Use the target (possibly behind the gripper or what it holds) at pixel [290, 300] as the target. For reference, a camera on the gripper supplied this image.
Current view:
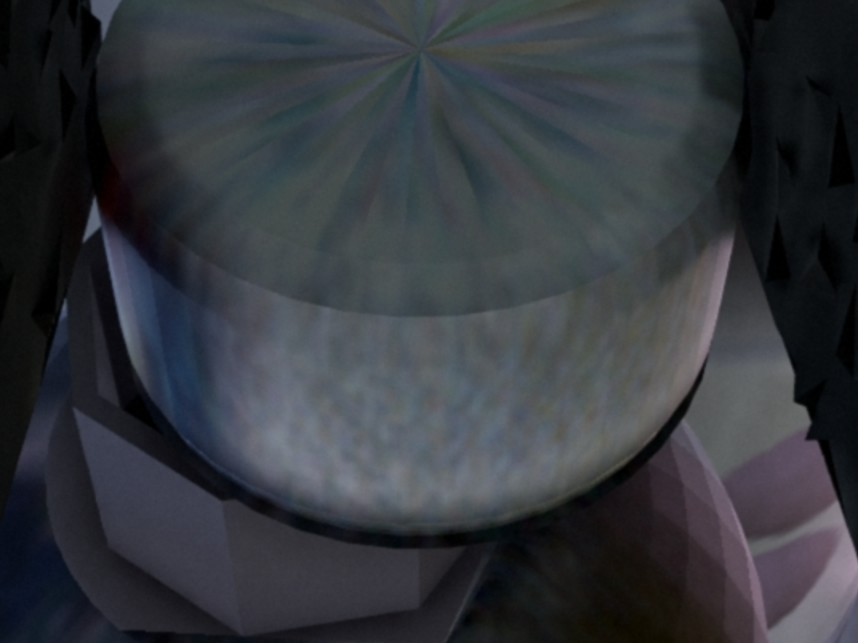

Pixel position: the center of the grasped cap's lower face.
(418, 292)

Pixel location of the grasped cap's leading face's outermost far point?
(402, 83)

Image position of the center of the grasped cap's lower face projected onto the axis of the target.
(287, 269)

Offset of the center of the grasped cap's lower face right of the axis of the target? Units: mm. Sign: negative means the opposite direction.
7.1

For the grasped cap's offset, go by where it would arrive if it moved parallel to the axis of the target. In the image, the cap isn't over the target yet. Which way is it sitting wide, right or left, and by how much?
Right, 7.1 mm

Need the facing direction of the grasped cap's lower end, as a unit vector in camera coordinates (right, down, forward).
[0.00, 0.65, 0.76]

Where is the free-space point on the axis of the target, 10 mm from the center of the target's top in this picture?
(279, 182)

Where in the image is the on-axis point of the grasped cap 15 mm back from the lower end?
(417, 99)

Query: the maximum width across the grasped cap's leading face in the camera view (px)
589 px

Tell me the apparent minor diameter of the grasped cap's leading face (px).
461 px

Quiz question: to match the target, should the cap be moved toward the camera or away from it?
Away from it

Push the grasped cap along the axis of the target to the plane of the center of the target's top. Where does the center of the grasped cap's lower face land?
(418, 323)
